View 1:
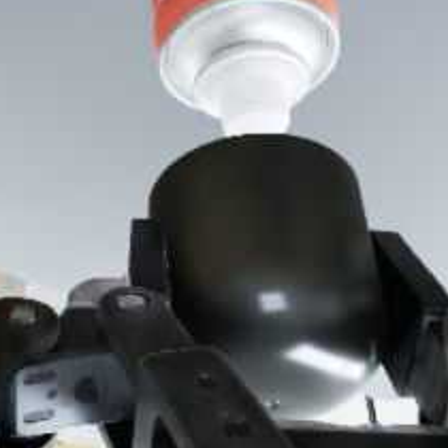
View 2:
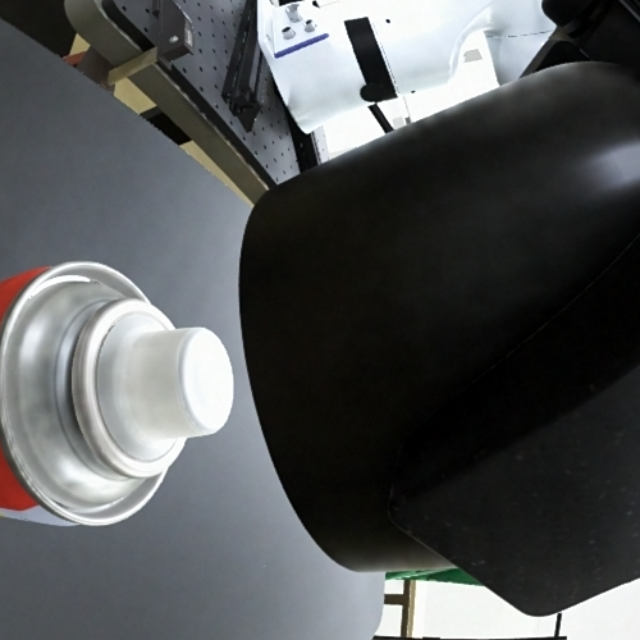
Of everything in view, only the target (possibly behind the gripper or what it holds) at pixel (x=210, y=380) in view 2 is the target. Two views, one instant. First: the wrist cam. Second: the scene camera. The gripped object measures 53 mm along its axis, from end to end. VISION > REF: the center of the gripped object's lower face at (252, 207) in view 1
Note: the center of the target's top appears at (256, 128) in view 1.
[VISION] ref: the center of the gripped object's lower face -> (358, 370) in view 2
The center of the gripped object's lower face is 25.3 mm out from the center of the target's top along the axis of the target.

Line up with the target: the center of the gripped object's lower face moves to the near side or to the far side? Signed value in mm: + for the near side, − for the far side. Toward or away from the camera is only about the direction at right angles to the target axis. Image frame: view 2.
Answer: -4.7
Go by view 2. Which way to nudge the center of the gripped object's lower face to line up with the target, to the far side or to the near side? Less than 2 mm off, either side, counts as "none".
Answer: Far side
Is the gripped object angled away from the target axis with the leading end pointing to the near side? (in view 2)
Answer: No
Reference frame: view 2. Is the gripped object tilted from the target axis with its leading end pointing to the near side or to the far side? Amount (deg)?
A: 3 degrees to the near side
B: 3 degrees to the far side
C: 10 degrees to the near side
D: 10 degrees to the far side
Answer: D
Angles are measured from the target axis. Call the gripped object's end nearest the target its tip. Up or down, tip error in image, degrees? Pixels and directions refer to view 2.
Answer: Down 7°
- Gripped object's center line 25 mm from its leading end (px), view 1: (260, 290)
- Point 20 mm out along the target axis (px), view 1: (264, 192)
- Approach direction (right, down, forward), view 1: [-0.03, -0.90, 0.44]
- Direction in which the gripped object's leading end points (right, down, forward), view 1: [0.03, -0.79, 0.61]
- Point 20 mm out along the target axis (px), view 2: (329, 367)
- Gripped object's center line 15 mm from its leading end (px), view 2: (465, 342)
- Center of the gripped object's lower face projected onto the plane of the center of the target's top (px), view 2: (196, 387)
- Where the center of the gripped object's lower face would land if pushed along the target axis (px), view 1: (242, 123)
